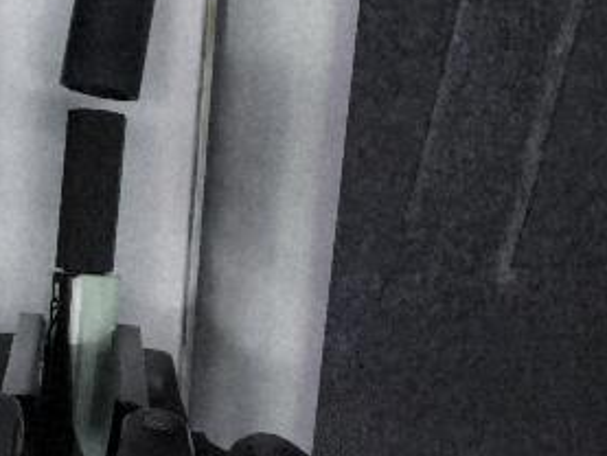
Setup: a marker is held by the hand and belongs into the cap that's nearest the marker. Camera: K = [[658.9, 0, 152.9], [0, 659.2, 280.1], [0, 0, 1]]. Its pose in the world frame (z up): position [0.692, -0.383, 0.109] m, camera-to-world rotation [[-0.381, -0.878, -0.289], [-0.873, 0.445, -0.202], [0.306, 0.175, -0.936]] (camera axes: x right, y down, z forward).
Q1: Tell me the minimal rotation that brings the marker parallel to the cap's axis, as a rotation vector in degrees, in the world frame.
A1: [-2, -3, -4]
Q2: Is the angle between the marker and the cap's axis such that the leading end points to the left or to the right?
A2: left
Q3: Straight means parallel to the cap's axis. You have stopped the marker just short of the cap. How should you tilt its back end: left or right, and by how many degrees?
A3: Left, 5°
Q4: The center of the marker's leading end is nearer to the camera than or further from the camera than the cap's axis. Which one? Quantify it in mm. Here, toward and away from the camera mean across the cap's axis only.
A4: Unclear from this view: somewhere between 14 mm nearer and 1 mm further. A closer look or another angle would help.
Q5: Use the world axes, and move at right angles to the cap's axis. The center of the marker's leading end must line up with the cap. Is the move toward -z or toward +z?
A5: -z
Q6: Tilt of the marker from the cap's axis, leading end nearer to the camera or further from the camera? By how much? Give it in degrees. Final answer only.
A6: further, 3 degrees
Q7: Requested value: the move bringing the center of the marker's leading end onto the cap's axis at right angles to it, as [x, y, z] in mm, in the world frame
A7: [-0.2, -0.2, -4.0]
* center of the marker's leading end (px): (97, 113)
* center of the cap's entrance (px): (98, 92)
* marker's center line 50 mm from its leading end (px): (79, 328)
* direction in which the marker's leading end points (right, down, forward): [0.09, -0.99, -0.08]
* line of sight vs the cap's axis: 82 degrees
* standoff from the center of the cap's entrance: 5 mm
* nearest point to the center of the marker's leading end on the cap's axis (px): (95, 115)
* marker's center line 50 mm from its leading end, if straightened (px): (61, 324)
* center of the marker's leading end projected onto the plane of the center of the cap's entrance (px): (101, 90)
